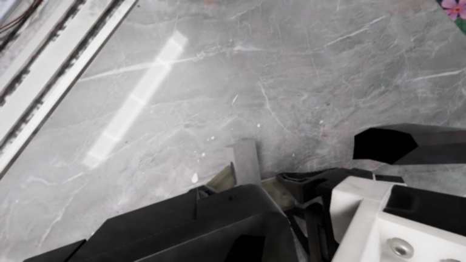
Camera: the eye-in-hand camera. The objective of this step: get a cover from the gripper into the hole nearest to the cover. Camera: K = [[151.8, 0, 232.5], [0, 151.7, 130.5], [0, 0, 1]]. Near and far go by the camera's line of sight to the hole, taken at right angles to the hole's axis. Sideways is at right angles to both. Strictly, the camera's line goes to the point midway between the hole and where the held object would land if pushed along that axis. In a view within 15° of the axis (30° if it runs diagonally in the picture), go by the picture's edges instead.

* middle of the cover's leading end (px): [232, 174]
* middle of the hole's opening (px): [233, 173]
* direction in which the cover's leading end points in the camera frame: [0.50, -0.27, 0.82]
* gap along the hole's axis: 1 mm
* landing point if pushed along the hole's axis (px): [233, 173]
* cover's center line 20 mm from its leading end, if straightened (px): [217, 180]

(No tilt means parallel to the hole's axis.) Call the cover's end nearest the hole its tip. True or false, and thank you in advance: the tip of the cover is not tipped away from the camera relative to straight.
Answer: False

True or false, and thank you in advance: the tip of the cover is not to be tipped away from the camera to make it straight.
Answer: True

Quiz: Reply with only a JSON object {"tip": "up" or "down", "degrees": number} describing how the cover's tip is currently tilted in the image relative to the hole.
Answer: {"tip": "up", "degrees": 14}

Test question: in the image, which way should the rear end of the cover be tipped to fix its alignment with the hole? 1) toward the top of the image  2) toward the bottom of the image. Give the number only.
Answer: 1
